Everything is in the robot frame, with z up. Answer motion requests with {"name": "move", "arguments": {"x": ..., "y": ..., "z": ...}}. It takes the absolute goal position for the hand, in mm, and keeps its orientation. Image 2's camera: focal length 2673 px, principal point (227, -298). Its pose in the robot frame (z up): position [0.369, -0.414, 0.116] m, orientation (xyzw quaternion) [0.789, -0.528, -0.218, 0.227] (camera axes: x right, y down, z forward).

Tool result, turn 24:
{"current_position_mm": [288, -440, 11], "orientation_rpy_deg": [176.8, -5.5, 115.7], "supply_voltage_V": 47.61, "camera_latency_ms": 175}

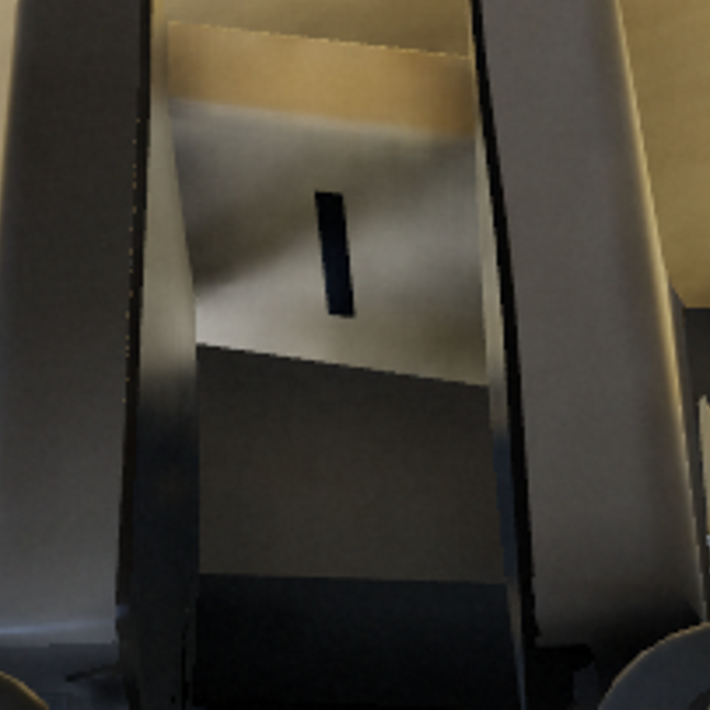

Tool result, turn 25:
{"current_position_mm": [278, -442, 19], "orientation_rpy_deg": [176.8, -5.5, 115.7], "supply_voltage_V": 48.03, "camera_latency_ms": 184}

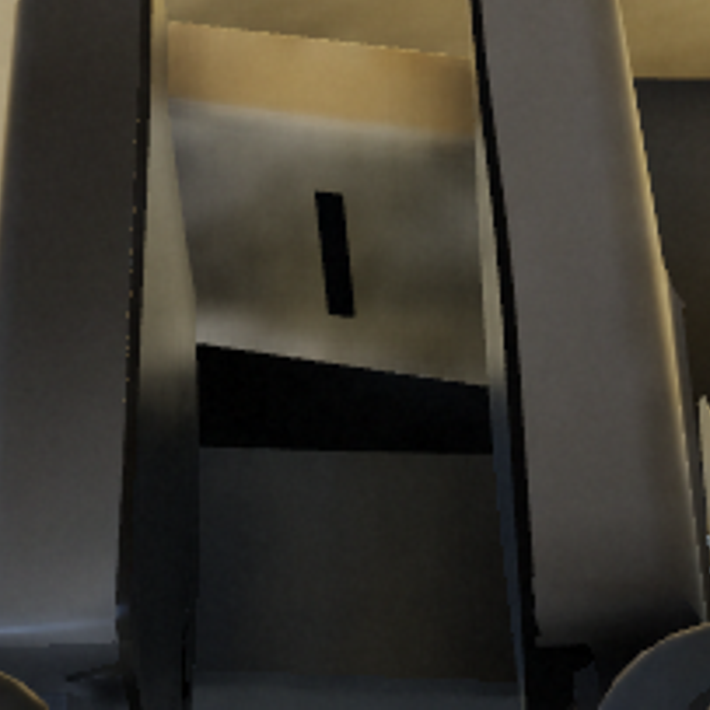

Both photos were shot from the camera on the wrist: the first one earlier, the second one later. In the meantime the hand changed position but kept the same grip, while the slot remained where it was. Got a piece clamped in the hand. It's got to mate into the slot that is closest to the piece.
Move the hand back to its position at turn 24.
{"name": "move", "arguments": {"x": 288, "y": -440, "z": 11}}

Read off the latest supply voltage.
48.03 V
